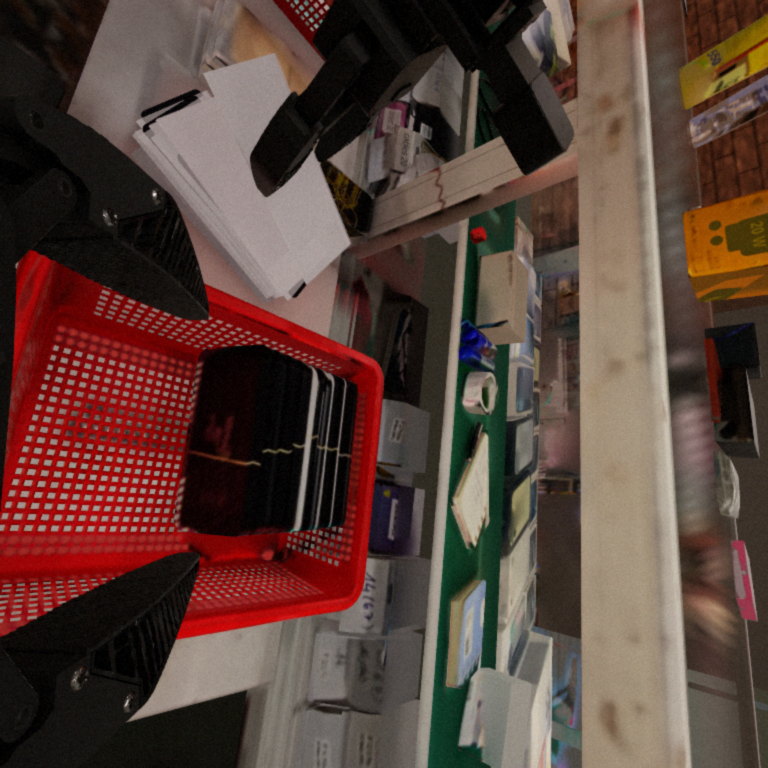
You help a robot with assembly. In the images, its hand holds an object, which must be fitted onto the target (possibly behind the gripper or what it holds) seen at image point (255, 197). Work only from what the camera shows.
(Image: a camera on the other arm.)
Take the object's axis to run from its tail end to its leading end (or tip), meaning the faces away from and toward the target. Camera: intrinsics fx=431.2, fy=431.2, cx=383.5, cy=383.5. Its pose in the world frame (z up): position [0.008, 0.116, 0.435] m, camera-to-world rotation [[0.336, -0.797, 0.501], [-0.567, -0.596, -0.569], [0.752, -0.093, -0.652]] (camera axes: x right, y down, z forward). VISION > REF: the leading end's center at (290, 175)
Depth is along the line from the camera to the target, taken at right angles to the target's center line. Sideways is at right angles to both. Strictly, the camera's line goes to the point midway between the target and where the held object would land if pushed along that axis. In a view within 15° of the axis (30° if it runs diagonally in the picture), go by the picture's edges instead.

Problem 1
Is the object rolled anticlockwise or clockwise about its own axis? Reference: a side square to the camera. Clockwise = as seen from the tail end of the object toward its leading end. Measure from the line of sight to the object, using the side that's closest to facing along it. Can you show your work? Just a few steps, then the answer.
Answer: Across its leading end, its midline runs from (241, 62) to (329, 263)
Square to the camera, that would run from (250, 61) to (323, 267)
So it's rolled about 8° anticlockwise
=> Anticlockwise
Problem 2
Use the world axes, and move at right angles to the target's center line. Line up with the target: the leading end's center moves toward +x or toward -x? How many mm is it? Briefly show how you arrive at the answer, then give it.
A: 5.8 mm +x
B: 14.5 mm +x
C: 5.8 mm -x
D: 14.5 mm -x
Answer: Move toward the bottom of the picture ≈ -0.9 mm, along [-0.19, -0.98, 0.00]
Move away from the viewer ≈ -6.1 mm, along [0.98, -0.19, 0.00]
x: -0.9 × -0.19 + -6.1 × 0.98 = -5.8 mm
=> C
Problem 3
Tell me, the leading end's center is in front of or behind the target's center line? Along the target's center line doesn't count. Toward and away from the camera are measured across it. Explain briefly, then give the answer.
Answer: Leading end at (290, 175), target at (255, 197)
Gap along the axis ≈ 49.1 mm
Pushed straight on, it lands at (260, 195)
Its miss has a component of 4.6 px away from the viewer
Scale that way ≈ 0.75 px/mm
Offset = 4.6 / 0.75 = 6.1 mm
=> Behind
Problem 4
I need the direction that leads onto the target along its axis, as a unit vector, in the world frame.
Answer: [0.00, 0.00, -1.00]
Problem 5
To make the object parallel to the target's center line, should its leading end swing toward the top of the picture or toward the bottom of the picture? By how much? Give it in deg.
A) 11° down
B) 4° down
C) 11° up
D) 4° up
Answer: A
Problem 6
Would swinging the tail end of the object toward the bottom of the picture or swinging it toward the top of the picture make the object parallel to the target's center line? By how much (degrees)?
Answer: 11° up
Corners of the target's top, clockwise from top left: (155, 118), (227, 91), (328, 254), (283, 296)
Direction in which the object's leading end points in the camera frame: [-0.84, -0.03, 0.54]
